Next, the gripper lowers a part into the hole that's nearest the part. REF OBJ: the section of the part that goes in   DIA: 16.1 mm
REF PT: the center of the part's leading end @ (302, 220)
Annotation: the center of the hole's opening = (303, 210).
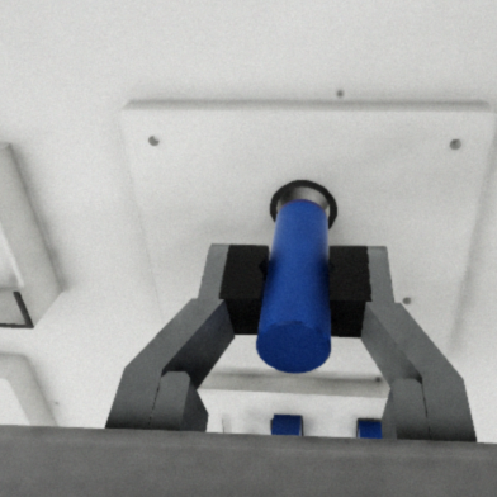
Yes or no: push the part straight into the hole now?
Yes. It's lined up and straight, so guide it straight in.
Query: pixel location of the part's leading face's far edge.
(299, 240)
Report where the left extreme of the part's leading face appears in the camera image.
(276, 217)
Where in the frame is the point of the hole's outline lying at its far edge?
(300, 231)
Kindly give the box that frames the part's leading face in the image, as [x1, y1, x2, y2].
[276, 198, 327, 241]
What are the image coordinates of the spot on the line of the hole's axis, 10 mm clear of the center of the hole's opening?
(301, 227)
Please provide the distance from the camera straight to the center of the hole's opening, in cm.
14.2 cm
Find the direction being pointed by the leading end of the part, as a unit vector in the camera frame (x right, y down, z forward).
[0.05, -0.48, 0.88]
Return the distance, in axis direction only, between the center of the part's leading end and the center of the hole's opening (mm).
6.0
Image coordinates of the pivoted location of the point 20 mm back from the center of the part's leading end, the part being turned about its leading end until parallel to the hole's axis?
(297, 260)
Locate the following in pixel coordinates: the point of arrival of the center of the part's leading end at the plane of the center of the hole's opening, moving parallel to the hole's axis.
(303, 209)
